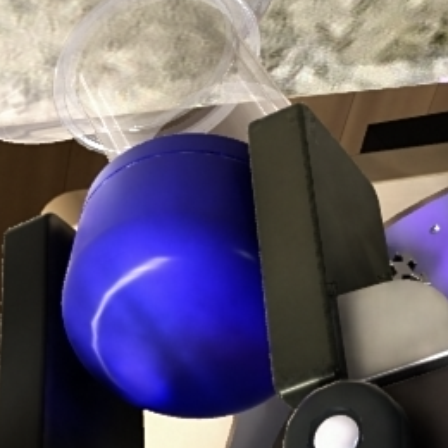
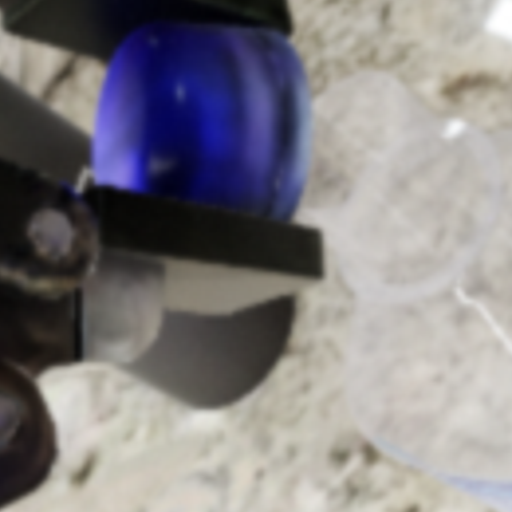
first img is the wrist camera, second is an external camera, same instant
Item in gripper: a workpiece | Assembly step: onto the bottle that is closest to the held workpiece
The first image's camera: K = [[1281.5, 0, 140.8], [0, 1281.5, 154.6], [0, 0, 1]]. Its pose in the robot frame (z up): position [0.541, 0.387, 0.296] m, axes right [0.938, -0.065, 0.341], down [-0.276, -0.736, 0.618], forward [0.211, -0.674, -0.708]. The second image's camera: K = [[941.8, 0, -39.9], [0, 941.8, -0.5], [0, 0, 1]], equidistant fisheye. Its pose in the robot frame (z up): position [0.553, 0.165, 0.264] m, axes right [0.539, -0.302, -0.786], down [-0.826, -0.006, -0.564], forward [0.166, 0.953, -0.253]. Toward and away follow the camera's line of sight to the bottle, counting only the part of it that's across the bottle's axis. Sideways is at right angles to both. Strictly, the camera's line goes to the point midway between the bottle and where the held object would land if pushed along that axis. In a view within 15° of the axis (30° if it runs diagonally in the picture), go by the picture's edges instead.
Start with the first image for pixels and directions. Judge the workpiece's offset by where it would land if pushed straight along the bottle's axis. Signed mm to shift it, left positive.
-6.4 mm

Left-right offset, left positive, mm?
6.4 mm

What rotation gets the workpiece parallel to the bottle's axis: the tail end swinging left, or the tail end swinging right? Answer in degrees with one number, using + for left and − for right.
-22

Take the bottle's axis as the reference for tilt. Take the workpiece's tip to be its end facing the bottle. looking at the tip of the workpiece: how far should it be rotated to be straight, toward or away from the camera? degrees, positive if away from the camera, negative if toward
-19°

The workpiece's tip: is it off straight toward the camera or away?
Away, by 19°.

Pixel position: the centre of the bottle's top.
(214, 158)

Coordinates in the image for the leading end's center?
(201, 233)

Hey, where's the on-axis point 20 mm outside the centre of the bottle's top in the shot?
(276, 258)

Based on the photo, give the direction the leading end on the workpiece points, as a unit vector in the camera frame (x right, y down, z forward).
[0.14, -0.55, 0.82]

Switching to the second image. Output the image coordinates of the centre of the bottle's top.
(339, 143)

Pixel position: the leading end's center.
(258, 141)

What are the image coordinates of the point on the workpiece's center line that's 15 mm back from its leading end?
(158, 133)

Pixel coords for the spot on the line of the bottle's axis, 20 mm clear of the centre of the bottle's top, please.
(250, 70)

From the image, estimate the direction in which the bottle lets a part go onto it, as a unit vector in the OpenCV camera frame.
[0.79, 0.56, 0.25]

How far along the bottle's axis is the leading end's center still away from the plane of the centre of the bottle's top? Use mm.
12.8 mm

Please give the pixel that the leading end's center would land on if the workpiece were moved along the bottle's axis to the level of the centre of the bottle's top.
(314, 184)

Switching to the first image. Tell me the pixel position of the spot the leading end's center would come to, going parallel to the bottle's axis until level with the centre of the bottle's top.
(165, 170)

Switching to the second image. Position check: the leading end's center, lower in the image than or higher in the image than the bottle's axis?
Lower

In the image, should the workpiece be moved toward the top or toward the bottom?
Top
